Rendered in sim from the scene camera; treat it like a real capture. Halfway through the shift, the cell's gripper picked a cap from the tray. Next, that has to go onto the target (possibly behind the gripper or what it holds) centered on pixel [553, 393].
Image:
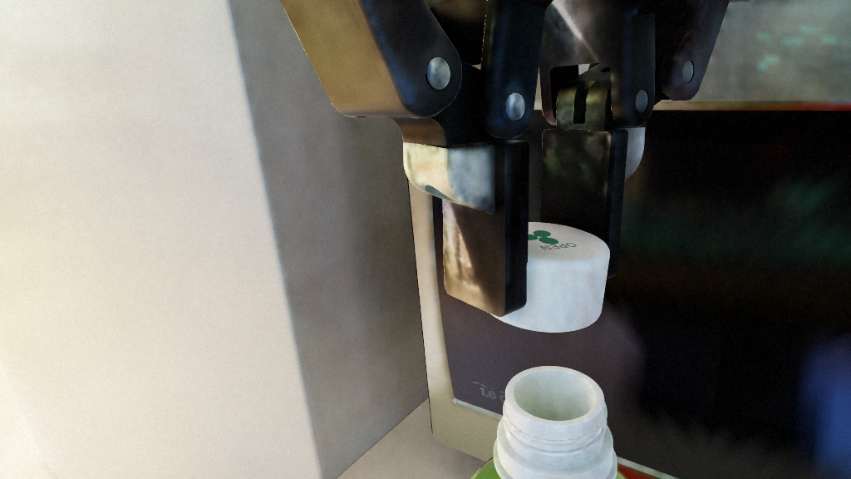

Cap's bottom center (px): (538, 304)
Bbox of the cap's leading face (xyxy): [478, 279, 600, 334]
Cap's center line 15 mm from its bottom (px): (545, 248)
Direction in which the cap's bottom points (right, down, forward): [-0.03, 0.94, 0.34]
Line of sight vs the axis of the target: 53.0 deg
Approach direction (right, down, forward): [0.08, 0.93, 0.35]
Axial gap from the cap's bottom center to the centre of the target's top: 23 mm
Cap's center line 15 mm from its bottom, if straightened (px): (538, 249)
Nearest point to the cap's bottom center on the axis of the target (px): (554, 312)
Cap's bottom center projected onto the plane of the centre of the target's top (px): (539, 382)

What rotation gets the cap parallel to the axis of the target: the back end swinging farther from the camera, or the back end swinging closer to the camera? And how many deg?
Closer, 2.2 deg

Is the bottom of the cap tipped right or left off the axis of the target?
Left

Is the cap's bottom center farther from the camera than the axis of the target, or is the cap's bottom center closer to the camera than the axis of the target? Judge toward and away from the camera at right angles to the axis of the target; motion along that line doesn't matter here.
Farther

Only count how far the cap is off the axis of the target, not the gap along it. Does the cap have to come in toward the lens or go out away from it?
in
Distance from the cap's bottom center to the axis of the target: 6 mm
